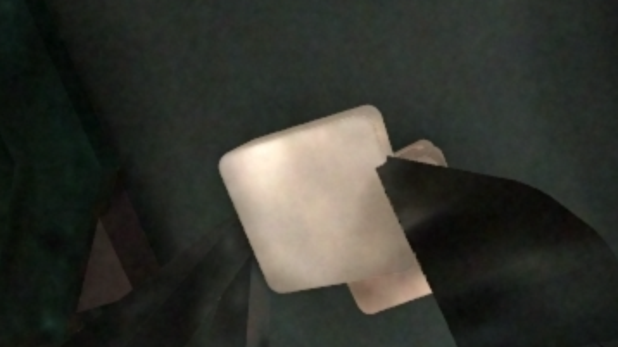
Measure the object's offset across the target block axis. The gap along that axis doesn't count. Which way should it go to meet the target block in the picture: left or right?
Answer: Right
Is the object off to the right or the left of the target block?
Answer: It's off to the left.
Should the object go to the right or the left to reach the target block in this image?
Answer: The right
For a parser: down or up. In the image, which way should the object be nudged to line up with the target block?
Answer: down
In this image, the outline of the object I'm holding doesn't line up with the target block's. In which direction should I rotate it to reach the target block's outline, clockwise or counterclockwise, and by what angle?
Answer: Counterclockwise, 11°.
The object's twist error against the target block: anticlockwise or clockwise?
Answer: The twist error is clockwise.
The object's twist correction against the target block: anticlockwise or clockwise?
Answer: The twist correction is anticlockwise.
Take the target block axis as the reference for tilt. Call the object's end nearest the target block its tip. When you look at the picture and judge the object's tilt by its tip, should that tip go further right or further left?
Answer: The tip should go further right.
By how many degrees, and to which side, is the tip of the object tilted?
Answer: 7° to the left
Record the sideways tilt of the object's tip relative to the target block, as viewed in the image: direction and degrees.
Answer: Left, 7°
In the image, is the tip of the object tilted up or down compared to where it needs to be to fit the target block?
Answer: up
